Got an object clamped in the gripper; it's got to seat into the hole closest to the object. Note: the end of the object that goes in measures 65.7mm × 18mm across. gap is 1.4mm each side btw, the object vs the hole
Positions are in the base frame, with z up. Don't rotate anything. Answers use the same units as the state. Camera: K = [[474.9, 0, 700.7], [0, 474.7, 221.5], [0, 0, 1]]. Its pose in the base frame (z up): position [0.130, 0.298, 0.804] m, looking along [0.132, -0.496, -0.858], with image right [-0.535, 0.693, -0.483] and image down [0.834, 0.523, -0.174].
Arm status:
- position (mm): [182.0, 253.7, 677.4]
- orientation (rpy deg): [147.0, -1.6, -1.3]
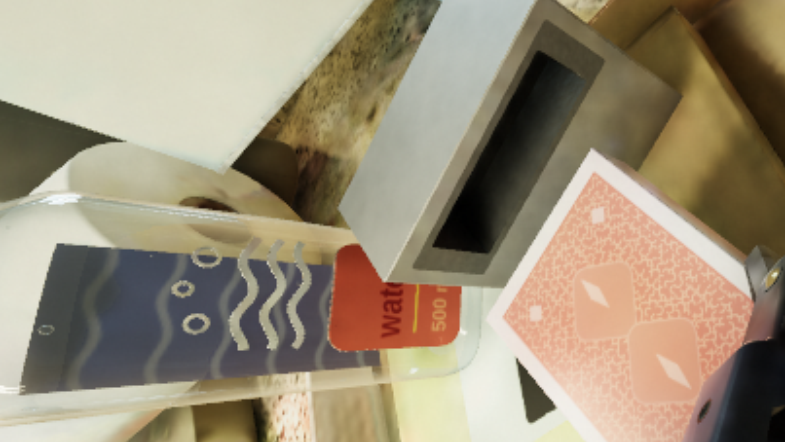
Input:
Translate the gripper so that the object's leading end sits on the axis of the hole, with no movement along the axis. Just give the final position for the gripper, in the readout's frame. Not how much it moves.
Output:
[167.1, 253.7, 693.0]
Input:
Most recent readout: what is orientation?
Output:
[147.0, -1.6, -1.3]
